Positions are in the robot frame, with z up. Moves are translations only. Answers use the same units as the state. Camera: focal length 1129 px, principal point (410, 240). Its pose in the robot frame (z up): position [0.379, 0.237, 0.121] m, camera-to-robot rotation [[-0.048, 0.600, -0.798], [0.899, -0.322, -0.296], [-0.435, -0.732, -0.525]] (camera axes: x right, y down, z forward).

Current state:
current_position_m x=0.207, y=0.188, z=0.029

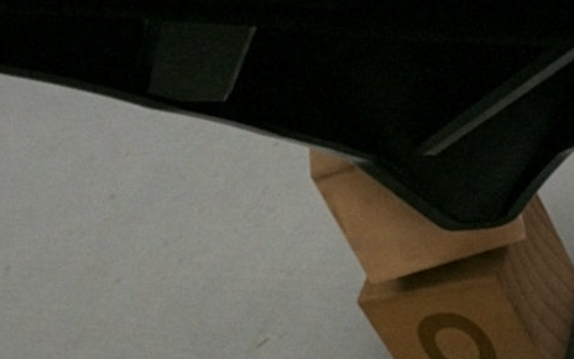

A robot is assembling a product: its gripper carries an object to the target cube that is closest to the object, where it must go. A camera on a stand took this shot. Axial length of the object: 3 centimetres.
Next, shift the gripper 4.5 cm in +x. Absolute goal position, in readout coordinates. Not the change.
x=0.252, y=0.188, z=0.029
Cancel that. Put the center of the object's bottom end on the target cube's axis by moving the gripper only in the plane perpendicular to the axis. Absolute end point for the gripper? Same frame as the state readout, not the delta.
x=0.209, y=0.186, z=0.029
